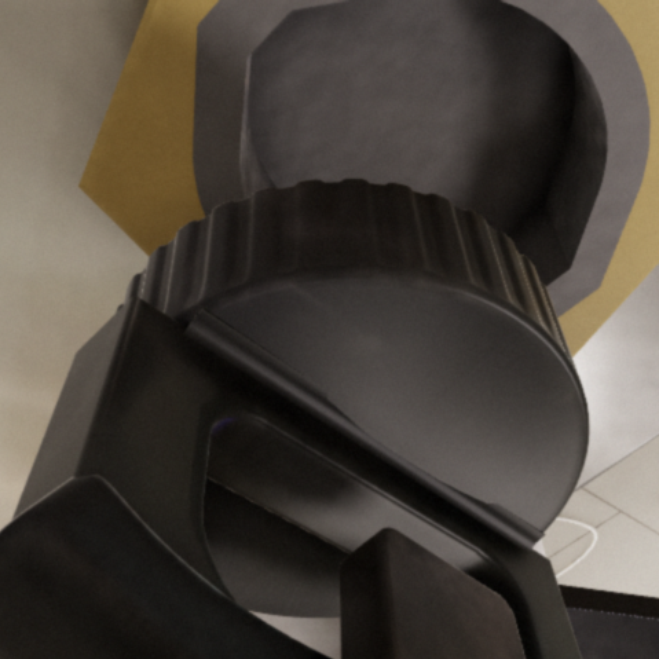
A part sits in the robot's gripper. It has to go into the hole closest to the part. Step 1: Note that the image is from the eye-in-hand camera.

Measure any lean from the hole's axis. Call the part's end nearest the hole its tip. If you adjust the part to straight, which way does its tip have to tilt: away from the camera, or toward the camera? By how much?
Toward the camera, 3.5 degrees
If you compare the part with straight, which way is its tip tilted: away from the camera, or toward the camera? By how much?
Away from the camera, 3.5 degrees
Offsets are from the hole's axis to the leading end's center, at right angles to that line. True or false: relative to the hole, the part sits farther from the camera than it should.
True
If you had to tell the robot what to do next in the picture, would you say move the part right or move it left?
I'd say move it right.
